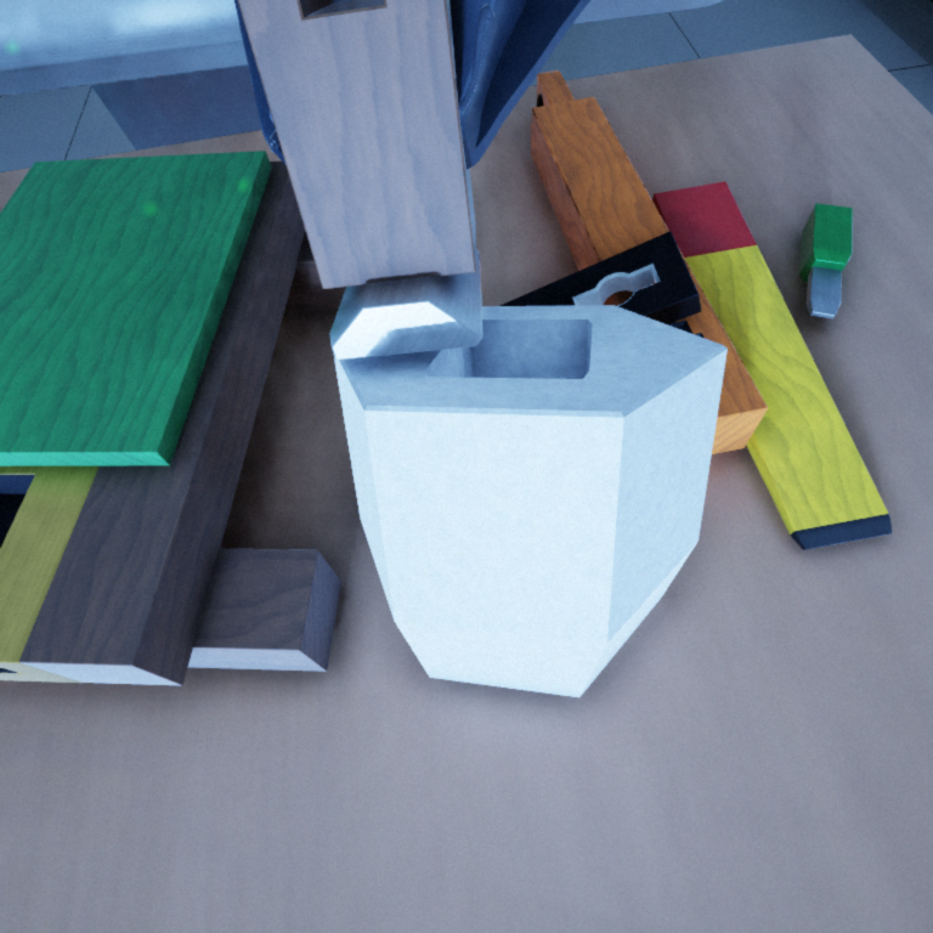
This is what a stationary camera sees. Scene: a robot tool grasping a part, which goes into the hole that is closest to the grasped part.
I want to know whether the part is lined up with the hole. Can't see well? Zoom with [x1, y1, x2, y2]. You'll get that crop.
[90, 0, 670, 580]
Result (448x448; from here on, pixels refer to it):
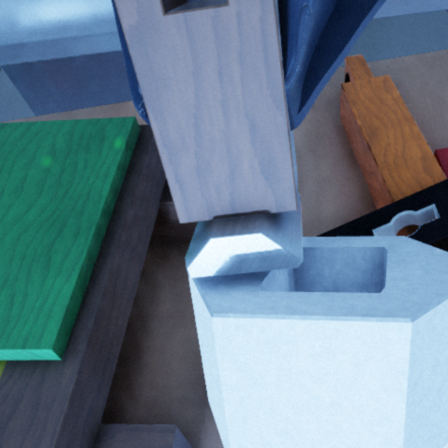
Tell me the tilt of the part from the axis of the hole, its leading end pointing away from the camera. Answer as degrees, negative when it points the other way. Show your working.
If it were straight, the part would be seen about 78° from end-on
It's seen about 64° from end-on
Its tail end leans 78 - 64 = 14° nearer to the camera, so its leading end points further from the camera
=> +14
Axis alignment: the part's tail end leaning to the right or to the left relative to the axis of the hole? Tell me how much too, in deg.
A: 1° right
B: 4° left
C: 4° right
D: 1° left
B
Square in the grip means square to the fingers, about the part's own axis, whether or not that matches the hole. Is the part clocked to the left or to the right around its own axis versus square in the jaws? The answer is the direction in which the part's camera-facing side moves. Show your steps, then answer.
Across its leading end, its midline runs from [199, 244] to [302, 233]
Square in the fingers, that would run from [202, 238] to [301, 238]
So it's rolled about 13° to the right
=> right
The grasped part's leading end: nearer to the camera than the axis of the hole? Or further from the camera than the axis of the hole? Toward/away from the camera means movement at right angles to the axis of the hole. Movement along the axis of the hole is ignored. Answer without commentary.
further
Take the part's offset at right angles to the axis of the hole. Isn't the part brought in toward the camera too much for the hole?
No
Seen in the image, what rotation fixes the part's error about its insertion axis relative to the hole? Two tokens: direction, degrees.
clockwise 10
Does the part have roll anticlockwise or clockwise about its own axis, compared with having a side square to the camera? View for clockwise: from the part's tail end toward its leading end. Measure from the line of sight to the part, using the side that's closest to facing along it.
clockwise
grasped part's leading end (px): [250, 238]
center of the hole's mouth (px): [329, 266]
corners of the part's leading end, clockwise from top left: [209, 213], [301, 203], [303, 271], [186, 282]
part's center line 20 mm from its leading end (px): [234, 154]
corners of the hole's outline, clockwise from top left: [289, 247], [387, 246], [385, 293], [254, 291]
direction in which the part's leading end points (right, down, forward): [0.12, 0.74, 0.66]
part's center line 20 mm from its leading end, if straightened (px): [242, 150]
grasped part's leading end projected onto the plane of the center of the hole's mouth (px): [252, 264]
